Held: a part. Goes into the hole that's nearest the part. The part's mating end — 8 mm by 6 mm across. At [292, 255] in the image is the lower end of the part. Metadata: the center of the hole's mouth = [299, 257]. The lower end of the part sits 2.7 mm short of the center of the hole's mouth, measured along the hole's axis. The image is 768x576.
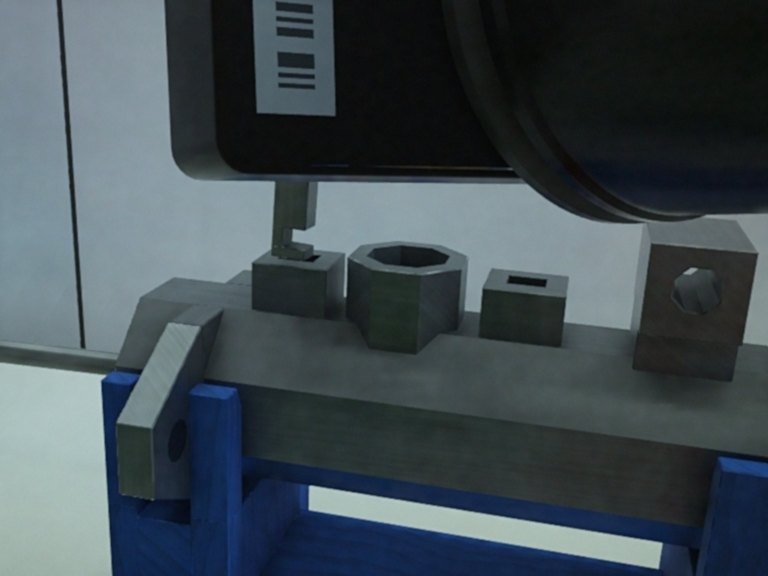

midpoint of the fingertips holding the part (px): [282, 92]
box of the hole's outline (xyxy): [277, 251, 321, 262]
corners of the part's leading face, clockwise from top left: [270, 255], [281, 250], [313, 255], [303, 261]
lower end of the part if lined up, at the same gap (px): [299, 245]
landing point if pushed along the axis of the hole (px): [292, 267]

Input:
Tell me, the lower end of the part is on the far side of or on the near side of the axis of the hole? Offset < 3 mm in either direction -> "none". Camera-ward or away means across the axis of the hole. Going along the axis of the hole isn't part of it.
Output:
near side

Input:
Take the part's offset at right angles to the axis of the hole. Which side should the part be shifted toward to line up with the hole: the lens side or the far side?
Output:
the far side

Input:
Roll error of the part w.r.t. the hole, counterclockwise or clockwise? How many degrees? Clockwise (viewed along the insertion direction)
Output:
5 deg clockwise

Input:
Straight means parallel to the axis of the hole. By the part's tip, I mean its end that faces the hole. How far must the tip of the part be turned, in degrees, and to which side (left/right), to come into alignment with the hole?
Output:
3 degrees, right

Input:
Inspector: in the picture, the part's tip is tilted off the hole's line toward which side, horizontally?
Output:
Left

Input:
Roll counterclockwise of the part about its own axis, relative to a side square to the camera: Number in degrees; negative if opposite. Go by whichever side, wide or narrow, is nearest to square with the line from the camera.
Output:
-23
